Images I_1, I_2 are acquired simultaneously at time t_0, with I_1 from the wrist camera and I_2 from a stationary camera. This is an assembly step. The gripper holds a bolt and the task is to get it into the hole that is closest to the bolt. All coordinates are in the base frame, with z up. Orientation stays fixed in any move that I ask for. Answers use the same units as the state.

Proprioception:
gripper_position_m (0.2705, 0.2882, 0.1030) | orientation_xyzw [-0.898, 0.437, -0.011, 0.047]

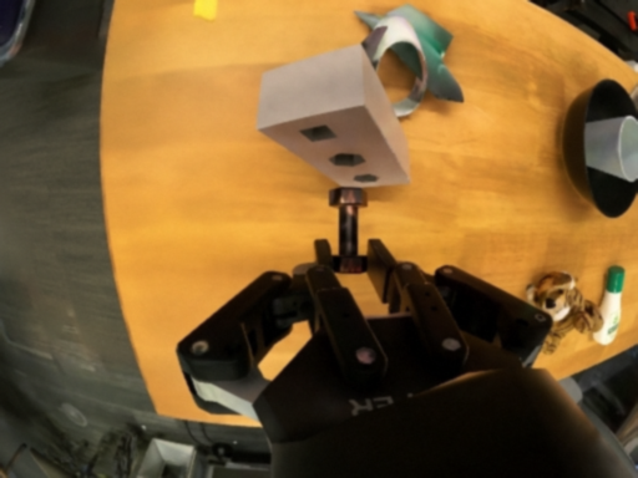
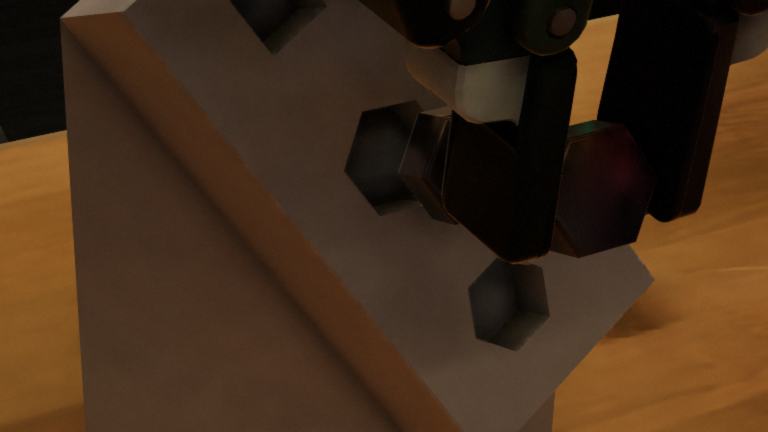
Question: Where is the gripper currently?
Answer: (0.2705, 0.2882, 0.1030)
